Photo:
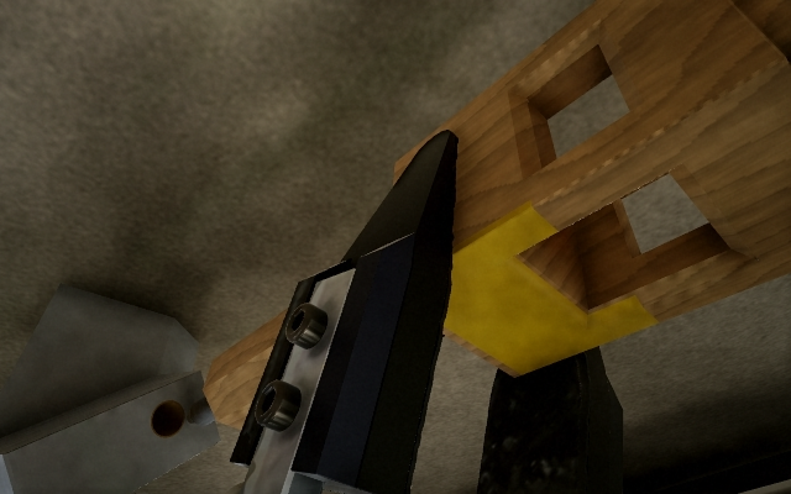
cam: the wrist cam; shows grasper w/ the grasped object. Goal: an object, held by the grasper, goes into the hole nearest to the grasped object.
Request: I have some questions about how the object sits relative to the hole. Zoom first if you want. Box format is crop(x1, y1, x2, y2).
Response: crop(120, 340, 260, 480)
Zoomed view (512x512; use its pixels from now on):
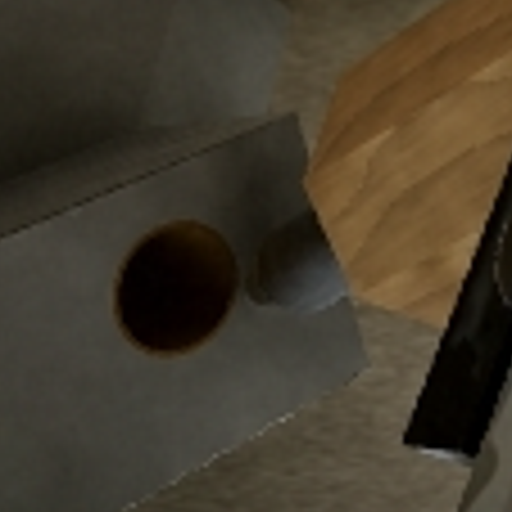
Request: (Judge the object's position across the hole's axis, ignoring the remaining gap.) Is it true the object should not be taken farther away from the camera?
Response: Yes
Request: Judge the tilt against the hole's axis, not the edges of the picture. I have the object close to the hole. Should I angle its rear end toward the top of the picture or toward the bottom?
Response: Bottom
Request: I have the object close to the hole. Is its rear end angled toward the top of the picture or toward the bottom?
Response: Top
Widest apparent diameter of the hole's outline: 129 px
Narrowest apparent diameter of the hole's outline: 108 px
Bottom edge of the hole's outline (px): (169, 351)
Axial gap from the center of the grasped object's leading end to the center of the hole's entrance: 2.4 mm
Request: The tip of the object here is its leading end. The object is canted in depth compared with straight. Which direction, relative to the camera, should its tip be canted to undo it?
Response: Toward the camera
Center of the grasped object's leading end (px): (268, 284)
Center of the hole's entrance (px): (177, 288)
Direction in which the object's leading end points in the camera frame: [-0.69, 0.46, 0.56]
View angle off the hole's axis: 29°
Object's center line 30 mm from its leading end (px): (445, 182)
